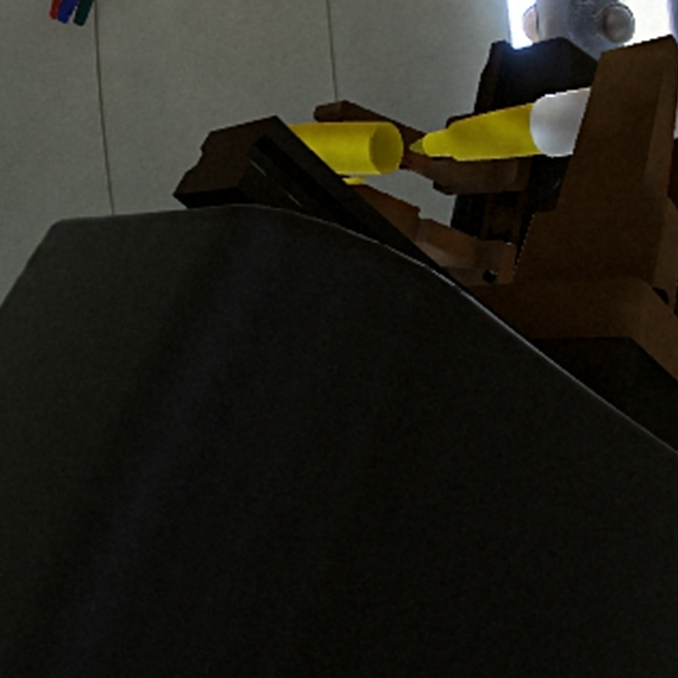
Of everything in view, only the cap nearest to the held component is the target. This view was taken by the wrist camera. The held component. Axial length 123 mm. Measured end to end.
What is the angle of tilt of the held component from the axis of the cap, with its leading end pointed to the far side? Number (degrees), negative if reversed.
3

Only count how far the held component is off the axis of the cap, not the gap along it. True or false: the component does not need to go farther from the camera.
False
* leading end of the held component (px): (410, 147)
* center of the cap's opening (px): (386, 147)
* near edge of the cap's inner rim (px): (370, 148)
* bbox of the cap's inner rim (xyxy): [370, 124, 401, 171]
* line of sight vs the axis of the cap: 49°
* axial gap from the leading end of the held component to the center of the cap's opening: 15.3 mm
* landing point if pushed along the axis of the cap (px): (361, 148)
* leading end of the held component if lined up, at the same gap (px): (434, 147)
